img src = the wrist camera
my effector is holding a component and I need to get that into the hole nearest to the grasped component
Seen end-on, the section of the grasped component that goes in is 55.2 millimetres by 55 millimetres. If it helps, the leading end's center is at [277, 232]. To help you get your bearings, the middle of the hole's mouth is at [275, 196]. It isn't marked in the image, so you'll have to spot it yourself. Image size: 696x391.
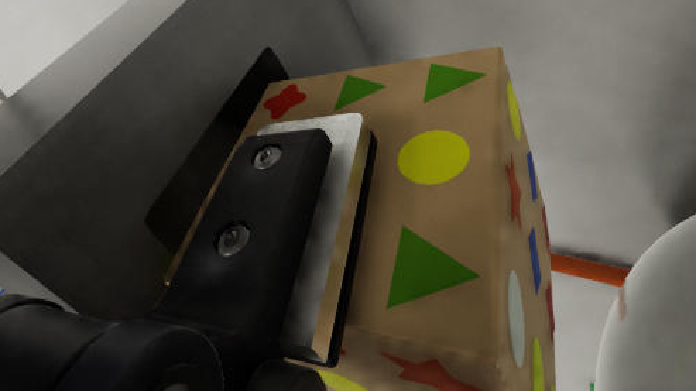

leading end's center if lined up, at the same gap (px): [281, 196]
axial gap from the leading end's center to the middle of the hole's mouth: 1.9 mm

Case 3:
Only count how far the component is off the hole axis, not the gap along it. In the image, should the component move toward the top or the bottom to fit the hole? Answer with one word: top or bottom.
top

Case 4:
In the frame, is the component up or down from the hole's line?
It's down from the line in the frame.
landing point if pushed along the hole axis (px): [271, 231]

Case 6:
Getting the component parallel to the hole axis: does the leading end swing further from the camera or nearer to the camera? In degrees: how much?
1° further

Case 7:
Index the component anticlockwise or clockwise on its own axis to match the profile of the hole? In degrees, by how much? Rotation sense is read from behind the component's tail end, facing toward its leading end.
2° clockwise

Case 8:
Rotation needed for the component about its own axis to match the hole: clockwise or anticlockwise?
clockwise
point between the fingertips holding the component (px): [376, 213]

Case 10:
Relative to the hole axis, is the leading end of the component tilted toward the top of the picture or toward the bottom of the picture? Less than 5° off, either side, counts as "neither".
neither
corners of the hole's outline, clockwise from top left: [268, 42], [350, 182], [282, 368], [140, 221]
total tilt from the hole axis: 1°
